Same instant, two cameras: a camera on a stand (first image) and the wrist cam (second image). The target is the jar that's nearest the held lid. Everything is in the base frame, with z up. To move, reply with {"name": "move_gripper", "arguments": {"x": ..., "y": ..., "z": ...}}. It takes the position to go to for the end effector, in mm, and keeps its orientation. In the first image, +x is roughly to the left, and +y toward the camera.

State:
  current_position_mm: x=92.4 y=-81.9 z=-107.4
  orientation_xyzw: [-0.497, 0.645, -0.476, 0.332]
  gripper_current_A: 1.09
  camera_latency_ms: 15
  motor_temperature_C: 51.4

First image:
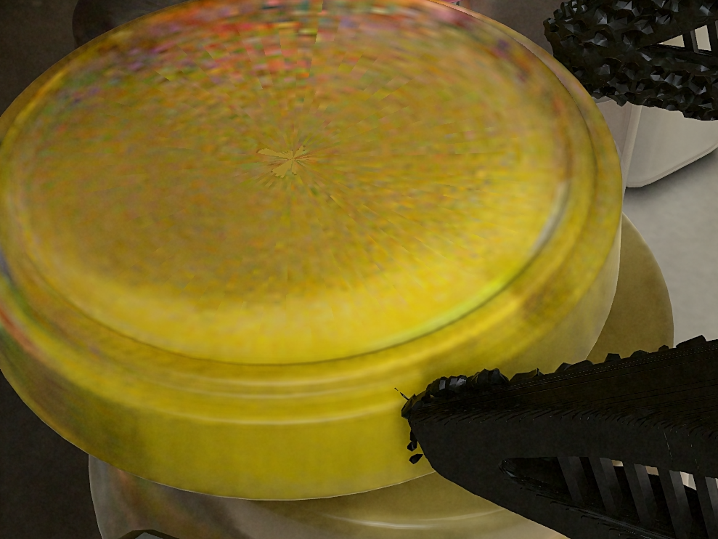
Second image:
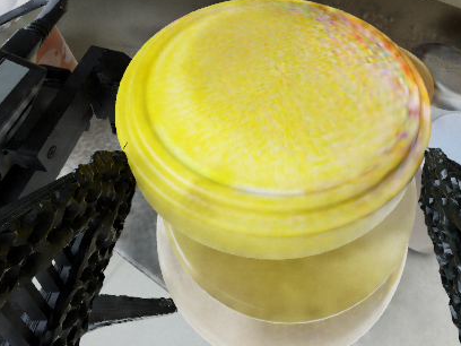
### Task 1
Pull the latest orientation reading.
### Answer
[-0.497, 0.645, -0.476, 0.332]

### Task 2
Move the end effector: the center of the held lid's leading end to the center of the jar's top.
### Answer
{"name": "move_gripper", "arguments": {"x": 74.4, "y": -82.3, "z": -121.7}}

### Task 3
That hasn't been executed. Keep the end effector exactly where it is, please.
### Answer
{"name": "move_gripper", "arguments": {"x": 92.4, "y": -81.9, "z": -107.4}}
